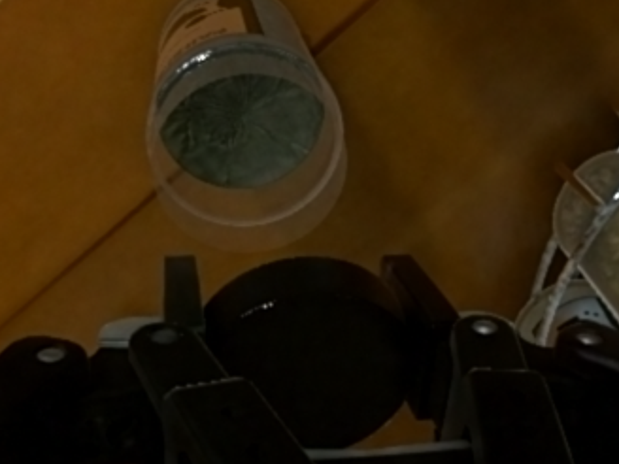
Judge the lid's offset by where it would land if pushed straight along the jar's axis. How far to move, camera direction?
33.9 mm toward the camera.
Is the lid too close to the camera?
No.
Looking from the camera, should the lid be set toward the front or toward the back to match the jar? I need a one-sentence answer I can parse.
It should be set toward the front.
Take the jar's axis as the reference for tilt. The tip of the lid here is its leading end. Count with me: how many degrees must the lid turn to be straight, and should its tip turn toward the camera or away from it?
3 degrees, away from the camera.
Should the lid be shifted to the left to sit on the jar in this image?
Yes
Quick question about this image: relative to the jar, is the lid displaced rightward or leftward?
It's displaced rightward.
